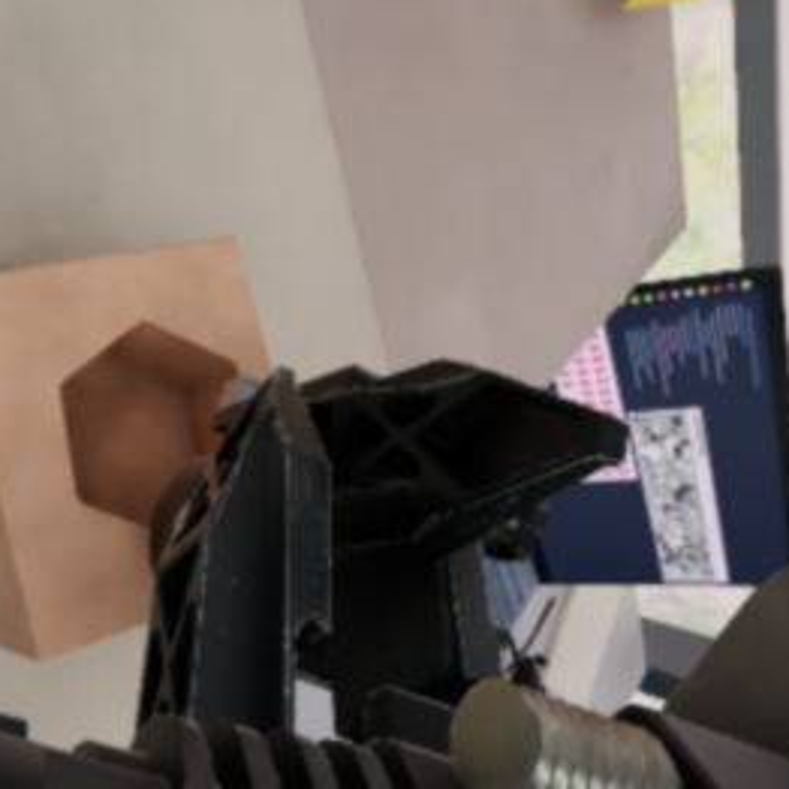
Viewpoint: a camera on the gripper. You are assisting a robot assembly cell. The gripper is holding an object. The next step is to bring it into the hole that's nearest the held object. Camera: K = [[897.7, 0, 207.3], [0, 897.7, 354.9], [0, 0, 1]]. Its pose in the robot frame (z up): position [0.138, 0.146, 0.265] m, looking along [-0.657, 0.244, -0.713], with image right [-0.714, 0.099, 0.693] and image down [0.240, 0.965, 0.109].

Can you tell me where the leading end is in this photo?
(230, 543)
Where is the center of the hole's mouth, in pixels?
(161, 428)
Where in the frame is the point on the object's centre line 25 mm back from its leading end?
(275, 539)
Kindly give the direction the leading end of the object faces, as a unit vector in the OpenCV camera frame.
[-0.42, 0.22, 0.88]
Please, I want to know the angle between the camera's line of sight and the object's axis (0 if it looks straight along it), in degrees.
26.4
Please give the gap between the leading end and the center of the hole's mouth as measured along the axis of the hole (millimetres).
2.8
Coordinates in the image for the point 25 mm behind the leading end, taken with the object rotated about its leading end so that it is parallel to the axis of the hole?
(275, 541)
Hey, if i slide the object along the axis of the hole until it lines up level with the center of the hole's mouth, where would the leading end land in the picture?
(225, 543)
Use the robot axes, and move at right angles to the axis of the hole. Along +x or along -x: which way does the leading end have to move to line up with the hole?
+x
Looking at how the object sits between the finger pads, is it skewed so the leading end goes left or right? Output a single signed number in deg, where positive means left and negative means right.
0.2
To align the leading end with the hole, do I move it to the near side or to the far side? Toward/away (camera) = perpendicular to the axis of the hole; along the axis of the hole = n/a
near side
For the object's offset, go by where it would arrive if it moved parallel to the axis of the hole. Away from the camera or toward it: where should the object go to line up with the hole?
Toward it
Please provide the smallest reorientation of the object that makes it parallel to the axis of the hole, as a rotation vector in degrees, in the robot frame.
[-1, 0, 0]
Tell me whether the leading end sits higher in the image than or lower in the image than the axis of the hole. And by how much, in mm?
33.8 mm lower
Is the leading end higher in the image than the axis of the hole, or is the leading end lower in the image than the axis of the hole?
lower
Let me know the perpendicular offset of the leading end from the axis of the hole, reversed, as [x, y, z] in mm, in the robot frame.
[5.6, -32.5, -14.8]
